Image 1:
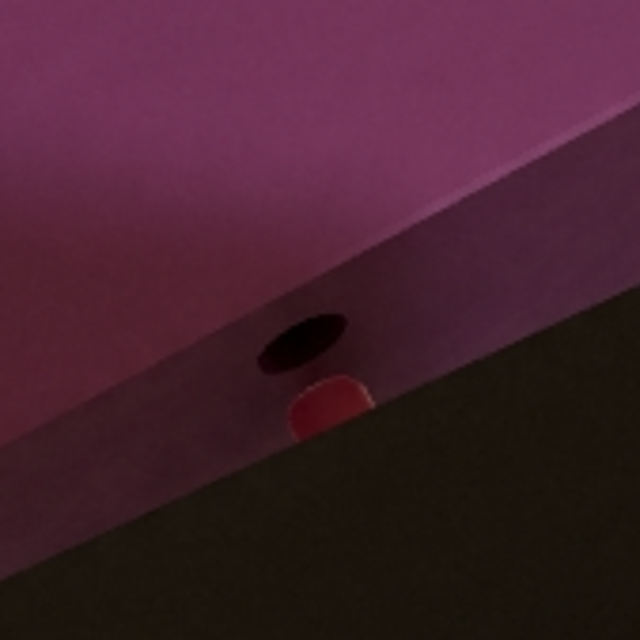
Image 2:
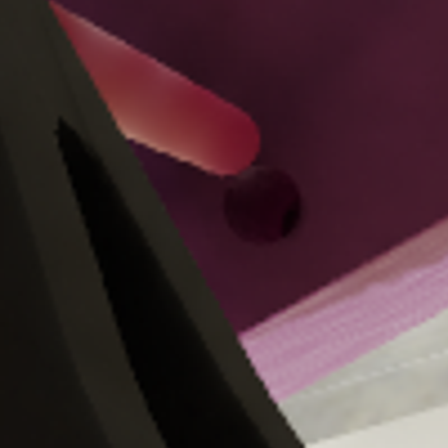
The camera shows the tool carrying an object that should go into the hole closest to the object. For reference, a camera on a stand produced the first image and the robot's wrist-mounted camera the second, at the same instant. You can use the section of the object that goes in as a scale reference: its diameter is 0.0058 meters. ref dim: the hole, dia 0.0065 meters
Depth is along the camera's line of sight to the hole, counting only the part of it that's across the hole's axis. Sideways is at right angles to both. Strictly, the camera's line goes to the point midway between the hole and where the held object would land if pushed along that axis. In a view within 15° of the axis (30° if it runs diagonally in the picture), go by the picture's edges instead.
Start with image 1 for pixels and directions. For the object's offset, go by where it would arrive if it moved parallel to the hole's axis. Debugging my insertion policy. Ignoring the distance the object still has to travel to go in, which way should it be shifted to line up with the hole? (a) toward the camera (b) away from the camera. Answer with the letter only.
a
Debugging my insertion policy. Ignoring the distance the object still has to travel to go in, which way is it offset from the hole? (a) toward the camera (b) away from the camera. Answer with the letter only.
b
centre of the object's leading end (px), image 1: (319, 396)
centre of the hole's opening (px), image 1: (301, 343)
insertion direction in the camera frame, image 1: [-0.49, -0.82, 0.30]
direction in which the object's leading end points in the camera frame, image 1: [-0.50, -0.81, 0.29]
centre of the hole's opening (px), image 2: (261, 204)
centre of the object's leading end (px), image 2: (229, 143)
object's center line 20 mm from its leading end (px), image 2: (152, 106)
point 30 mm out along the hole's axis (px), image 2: (153, 156)
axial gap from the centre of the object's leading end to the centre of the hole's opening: 1.6 mm
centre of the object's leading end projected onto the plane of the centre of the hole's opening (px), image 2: (234, 145)
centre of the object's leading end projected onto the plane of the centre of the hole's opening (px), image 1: (307, 376)
